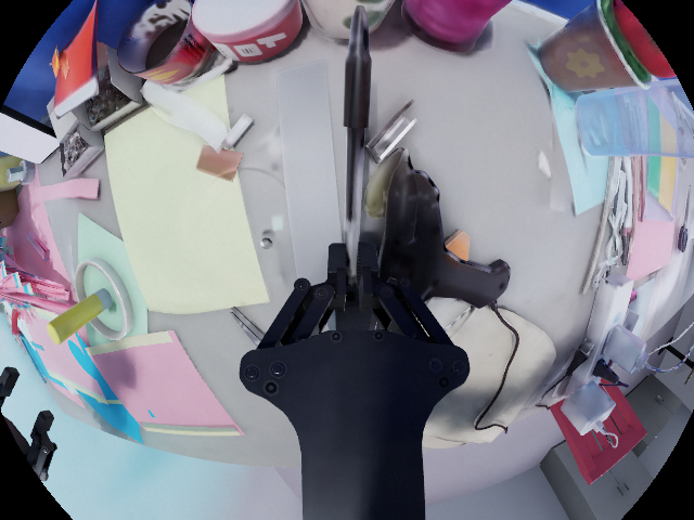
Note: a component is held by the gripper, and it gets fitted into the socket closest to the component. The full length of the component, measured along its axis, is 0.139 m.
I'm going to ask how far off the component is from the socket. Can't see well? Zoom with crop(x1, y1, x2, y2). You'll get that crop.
crop(290, 230, 400, 340)
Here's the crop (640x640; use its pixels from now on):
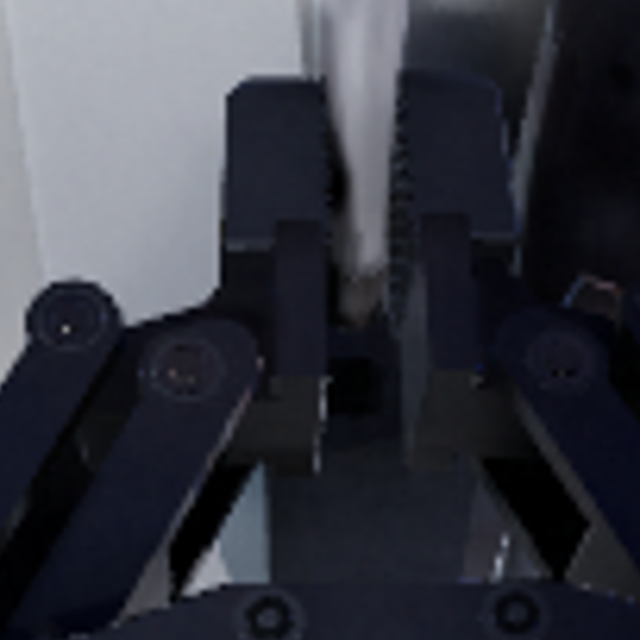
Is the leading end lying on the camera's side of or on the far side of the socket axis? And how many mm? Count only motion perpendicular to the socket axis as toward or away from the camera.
3 mm to the far side
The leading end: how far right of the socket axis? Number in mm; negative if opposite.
-1
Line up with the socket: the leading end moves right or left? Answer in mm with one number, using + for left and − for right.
-1
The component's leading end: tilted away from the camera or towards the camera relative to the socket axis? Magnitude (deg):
0°
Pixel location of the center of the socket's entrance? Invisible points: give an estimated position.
(350, 385)
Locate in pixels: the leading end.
(348, 311)
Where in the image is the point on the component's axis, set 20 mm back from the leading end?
(354, 151)
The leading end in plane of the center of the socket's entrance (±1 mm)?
No
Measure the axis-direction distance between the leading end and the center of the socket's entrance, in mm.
8
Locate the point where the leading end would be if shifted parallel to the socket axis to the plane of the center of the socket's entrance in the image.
(346, 364)
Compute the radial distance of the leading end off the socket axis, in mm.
3
